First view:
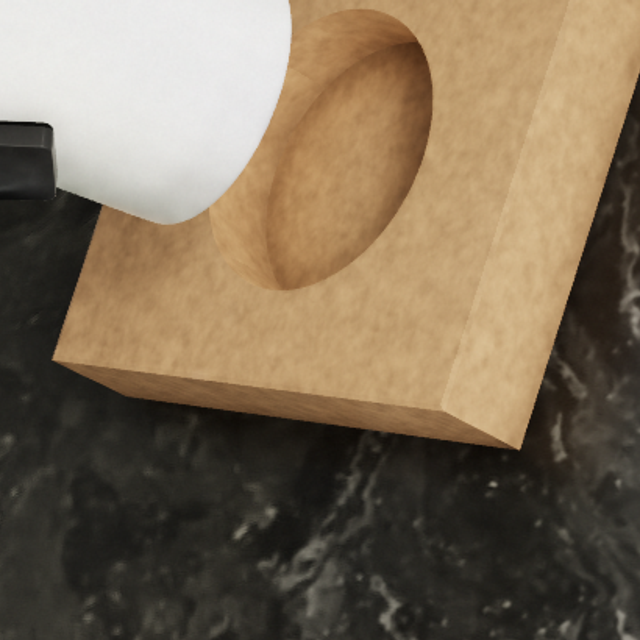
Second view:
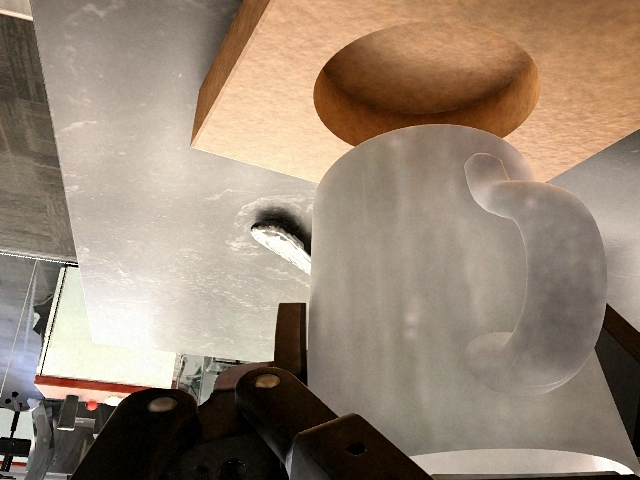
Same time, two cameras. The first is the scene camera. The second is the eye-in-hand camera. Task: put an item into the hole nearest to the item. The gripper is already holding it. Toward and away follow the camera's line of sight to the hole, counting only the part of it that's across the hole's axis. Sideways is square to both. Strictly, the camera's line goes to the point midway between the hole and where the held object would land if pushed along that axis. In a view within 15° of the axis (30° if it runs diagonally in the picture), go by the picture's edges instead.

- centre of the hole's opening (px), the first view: [318, 148]
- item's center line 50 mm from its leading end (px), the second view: [443, 354]
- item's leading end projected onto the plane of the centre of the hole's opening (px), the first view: [317, 153]
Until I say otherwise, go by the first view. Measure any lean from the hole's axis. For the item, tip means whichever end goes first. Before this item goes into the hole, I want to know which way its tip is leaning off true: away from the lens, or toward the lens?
Toward the lens
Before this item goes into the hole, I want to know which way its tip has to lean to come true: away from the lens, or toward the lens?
Away from the lens
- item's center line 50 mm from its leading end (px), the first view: [32, 16]
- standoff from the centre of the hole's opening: 36 mm
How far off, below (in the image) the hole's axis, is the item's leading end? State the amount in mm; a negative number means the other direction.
1
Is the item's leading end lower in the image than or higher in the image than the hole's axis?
lower
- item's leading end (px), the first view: [214, 96]
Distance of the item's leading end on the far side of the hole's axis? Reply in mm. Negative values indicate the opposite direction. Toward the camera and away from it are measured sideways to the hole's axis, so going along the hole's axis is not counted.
-1
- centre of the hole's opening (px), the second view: [423, 101]
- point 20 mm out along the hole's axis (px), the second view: [424, 155]
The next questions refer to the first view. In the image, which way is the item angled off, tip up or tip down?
Tip up
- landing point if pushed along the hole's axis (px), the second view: [420, 100]
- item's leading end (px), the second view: [421, 199]
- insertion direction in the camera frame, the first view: [0.66, 0.28, 0.69]
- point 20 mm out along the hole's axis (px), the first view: [261, 116]
